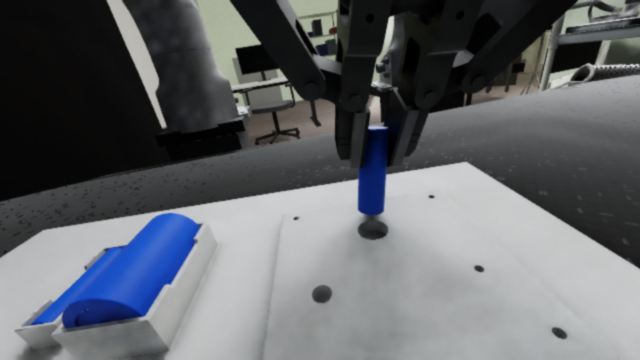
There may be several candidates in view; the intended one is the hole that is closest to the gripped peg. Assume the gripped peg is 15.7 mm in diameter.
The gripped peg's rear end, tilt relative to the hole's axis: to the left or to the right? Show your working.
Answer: Lower end at [370, 209]
30 mm back along its center line: [372, 161]
If it were straight, that would be at [367, 164]
The difference has a component of 5.3 px to the right
At about 1.82 px/mm, that's 5.3 / 1.82 = 2.9 mm
Its rear end leans asin(2.9 / 30) = 6° that way, so its lower end points to the left
=> right
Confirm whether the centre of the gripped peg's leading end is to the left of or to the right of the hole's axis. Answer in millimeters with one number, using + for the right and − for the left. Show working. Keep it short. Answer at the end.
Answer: Lower end at [370, 209], hole at [372, 229]
Gap along the axis ≈ 5.7 mm
Pushed straight in, it lands at [371, 217]
Its miss has a component of 0.6 px to the left
Scale that way ≈ 1.71 px/mm
Offset = 0.6 / 1.71 = 0.4 mm
=> -0.4
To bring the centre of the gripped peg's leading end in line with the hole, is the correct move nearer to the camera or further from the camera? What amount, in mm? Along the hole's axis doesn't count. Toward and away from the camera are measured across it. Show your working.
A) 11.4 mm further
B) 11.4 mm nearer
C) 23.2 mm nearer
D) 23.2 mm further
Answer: Lower end at [370, 209], hole at [372, 229]
Gap along the axis ≈ 5.7 mm
Pushed straight in, it lands at [371, 217]
Its miss has a component of 11.7 px further from the camera
Scale that way ≈ 1.03 px/mm
Offset = 11.7 / 1.03 = 11.4 mm
=> B
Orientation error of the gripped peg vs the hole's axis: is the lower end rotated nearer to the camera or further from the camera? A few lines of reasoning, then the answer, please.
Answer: Lower end at [370, 209]
30 mm back along its center line: [372, 161]
If it were straight, that would be at [367, 164]
The difference has a component of 3.6 px further from the camera
At about 0.71 px/mm, that's 3.6 / 0.71 = 5.1 mm
Its rear end leans asin(5.1 / 30) = 10° that way, so its lower end points nearer to the camera
=> nearer
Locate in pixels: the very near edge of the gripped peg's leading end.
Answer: [371, 215]
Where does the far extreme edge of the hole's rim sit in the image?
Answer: [372, 220]
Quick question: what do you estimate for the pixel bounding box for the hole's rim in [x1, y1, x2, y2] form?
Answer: [357, 220, 388, 239]
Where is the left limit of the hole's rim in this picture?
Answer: [357, 229]
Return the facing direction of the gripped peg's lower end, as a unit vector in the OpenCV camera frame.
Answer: [0.03, 0.95, 0.30]
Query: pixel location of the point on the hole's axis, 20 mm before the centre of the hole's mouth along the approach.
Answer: [370, 199]
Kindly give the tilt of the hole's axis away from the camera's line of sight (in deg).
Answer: 52 deg
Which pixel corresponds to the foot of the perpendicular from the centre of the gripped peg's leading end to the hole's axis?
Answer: [372, 221]
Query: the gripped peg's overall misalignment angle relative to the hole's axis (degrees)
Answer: 11 deg
